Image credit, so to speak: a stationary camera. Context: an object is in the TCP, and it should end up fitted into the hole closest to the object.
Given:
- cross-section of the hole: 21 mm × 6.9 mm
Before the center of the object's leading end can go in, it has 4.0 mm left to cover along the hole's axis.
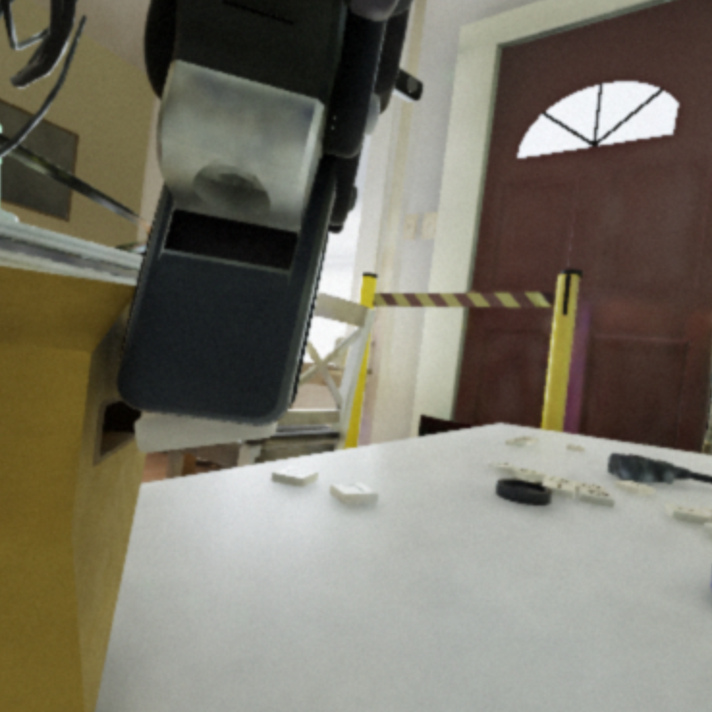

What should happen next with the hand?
Swing the object's back end 11° down in the image and 8° farther from the camera, pivoting on its leading end. Turn it 8° clockwise, as seen from its back end. Then slide it straight in.
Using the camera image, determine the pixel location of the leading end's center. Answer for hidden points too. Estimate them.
[153, 420]
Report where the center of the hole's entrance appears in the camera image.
[124, 421]
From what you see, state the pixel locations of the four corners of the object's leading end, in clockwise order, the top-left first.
[129, 422], [168, 393], [172, 418], [135, 455]
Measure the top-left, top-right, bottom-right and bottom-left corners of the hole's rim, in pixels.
[105, 405], [143, 393], [139, 432], [99, 457]
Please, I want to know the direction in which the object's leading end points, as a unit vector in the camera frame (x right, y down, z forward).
[-0.98, 0.10, -0.20]
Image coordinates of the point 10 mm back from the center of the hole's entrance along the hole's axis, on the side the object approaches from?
[194, 425]
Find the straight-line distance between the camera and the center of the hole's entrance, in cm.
8.1 cm
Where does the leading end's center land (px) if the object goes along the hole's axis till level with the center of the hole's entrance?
[124, 418]
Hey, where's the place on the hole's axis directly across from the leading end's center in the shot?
[153, 423]
